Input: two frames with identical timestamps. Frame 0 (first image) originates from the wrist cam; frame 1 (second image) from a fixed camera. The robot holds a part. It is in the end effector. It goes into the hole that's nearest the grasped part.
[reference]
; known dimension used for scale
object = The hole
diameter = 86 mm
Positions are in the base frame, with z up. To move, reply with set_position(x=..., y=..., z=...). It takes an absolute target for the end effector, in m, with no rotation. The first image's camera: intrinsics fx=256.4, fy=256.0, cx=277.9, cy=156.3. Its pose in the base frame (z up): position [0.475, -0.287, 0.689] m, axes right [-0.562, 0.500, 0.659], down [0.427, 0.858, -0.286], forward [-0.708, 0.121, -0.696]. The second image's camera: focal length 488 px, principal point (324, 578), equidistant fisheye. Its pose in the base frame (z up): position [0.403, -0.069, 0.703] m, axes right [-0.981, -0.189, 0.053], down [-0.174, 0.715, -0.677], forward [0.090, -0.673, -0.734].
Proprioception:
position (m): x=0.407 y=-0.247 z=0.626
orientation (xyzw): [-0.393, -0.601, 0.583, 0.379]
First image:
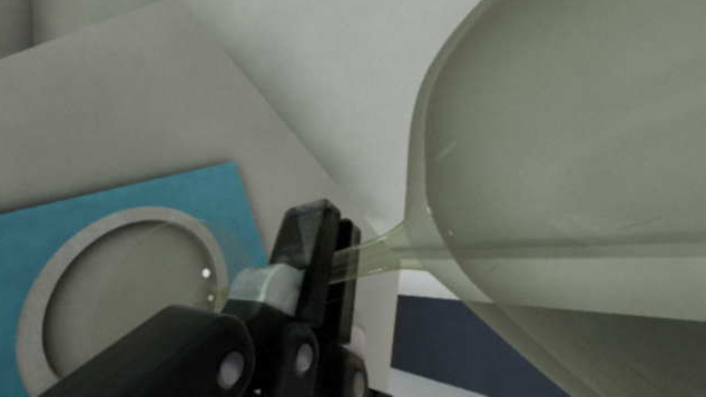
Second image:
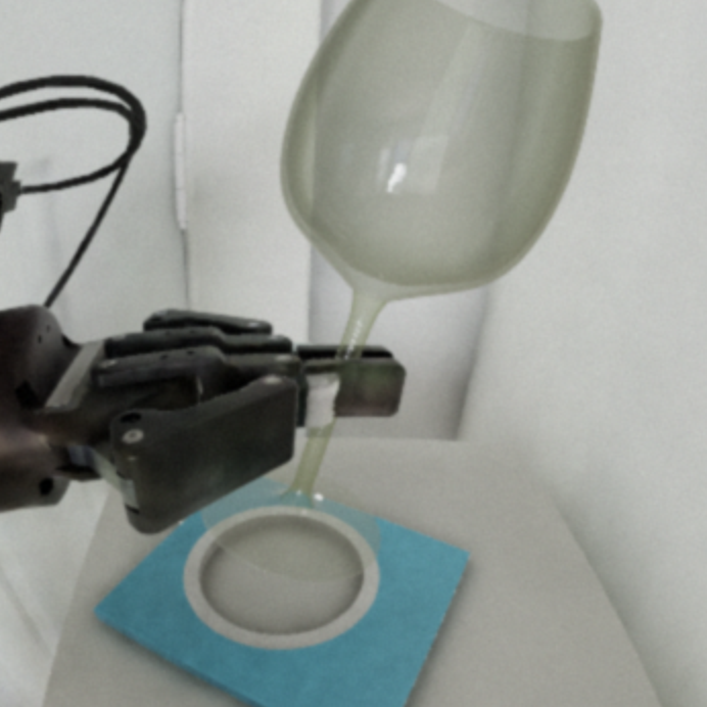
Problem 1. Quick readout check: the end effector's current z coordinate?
0.626 m
